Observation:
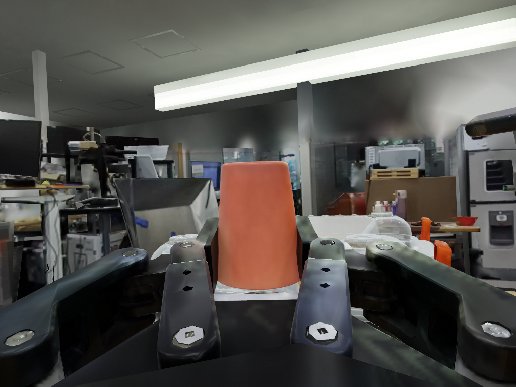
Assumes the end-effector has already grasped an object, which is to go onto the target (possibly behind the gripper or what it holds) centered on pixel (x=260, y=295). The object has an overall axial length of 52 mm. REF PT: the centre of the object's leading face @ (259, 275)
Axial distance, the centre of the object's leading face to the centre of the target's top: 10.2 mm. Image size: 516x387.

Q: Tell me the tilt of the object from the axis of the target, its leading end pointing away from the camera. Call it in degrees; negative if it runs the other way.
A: 3

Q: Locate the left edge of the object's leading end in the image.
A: (215, 277)

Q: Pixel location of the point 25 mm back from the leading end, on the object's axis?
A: (257, 222)

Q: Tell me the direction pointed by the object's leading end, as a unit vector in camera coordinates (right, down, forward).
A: [0.04, 1.00, 0.07]

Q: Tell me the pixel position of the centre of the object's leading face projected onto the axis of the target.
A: (259, 274)

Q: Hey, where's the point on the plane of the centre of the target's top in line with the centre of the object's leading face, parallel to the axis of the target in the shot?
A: (260, 297)

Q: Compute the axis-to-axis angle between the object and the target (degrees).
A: 3
